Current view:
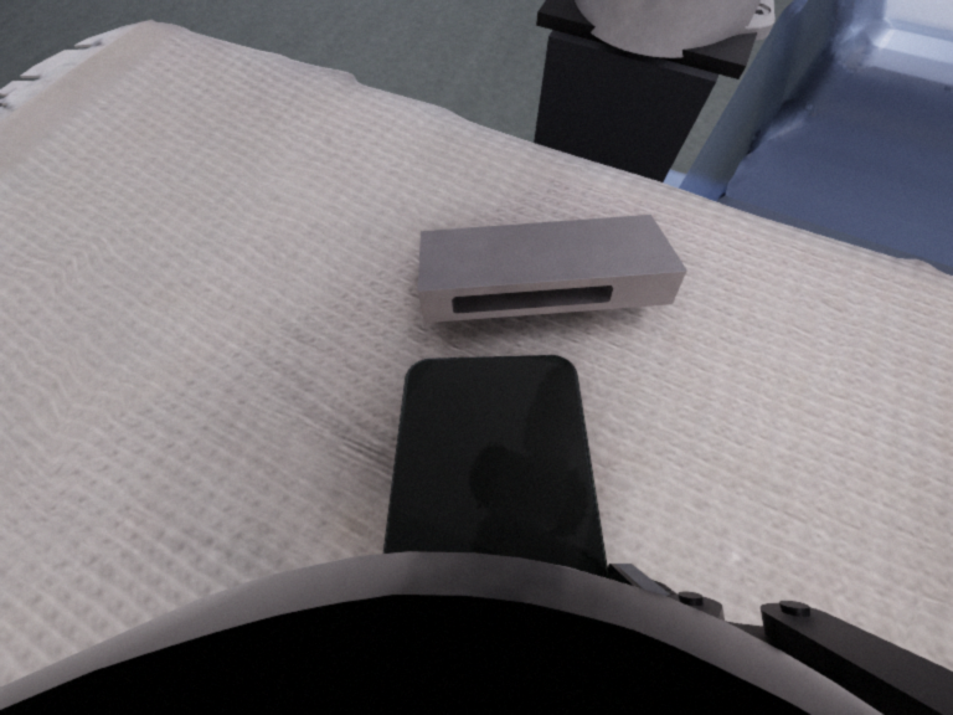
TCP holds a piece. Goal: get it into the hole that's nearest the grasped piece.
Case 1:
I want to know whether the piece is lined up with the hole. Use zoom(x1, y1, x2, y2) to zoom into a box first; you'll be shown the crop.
zoom(280, 150, 720, 590)
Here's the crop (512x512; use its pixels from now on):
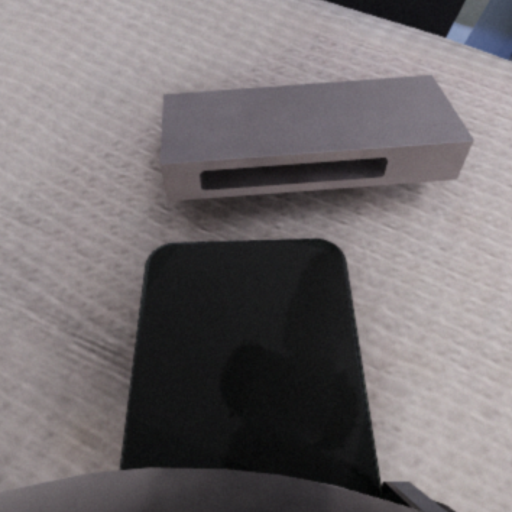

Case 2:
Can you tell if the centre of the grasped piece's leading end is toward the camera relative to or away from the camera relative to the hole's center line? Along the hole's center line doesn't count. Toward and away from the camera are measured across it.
away

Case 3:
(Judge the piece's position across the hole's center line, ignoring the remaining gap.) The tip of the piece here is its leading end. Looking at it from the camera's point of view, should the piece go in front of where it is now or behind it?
front

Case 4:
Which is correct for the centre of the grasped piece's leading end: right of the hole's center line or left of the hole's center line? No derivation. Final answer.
left

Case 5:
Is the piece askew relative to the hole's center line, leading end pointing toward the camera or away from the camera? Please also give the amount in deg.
toward, 6°
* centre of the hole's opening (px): (293, 174)
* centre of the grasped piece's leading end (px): (244, 243)
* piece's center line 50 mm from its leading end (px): (246, 369)
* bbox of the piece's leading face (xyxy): [160, 235, 329, 250]
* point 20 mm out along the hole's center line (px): (301, 207)
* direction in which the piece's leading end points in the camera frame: [0.01, -0.84, 0.55]
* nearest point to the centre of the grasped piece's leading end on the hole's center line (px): (305, 227)
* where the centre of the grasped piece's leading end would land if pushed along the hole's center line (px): (238, 190)
